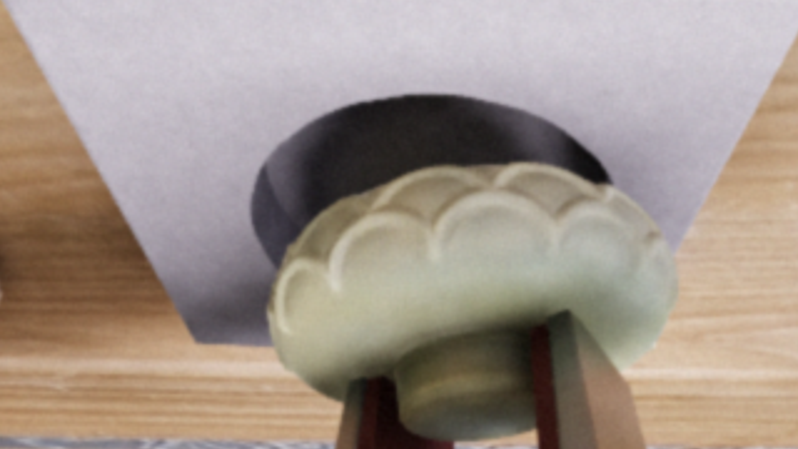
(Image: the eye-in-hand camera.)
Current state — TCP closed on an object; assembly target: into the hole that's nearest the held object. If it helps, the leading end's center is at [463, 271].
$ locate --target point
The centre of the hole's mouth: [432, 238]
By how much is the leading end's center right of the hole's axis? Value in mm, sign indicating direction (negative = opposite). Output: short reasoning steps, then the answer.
Leading end at [463, 271], hole at [432, 238]
Gap along the axis ≈ 8.9 mm
Pushed straight in, it lands at [464, 232]
Its miss has a component of 31.7 px right
Scale that way ≈ 5.31 px/mm
Offset = 31.7 / 5.31 = 6.0 mm
So: 6.0
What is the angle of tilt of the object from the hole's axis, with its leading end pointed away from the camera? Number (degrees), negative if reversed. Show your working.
Leading end at [463, 271]
20 mm back along its center line: [477, 377]
If it were straight, that would be at [463, 374]
The difference has a component of 4.1 px farther from the camera
At about 2.8 px/mm, that's 4.1 / 2.8 = 1.5 mm
Its tail end leans asin(1.5 / 20) = 4° that way, so its leading end points closer to the camera
So: -4
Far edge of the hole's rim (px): [433, 329]
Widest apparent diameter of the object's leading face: 354 px
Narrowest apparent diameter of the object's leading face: 185 px
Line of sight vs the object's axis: 59°
